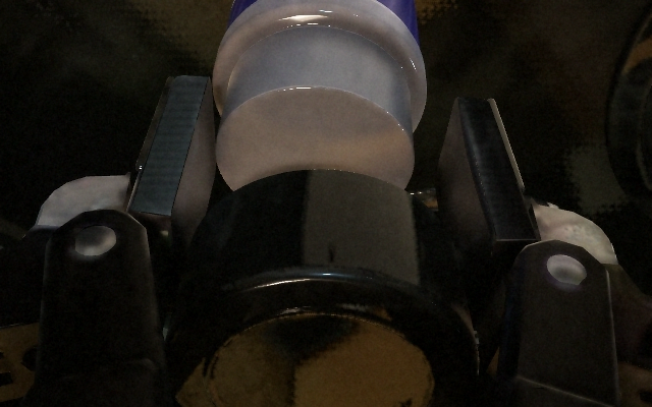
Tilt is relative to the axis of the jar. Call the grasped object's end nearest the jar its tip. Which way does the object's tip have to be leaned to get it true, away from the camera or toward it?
Toward

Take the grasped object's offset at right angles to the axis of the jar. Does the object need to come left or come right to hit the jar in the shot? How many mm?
Left, 2.6 mm
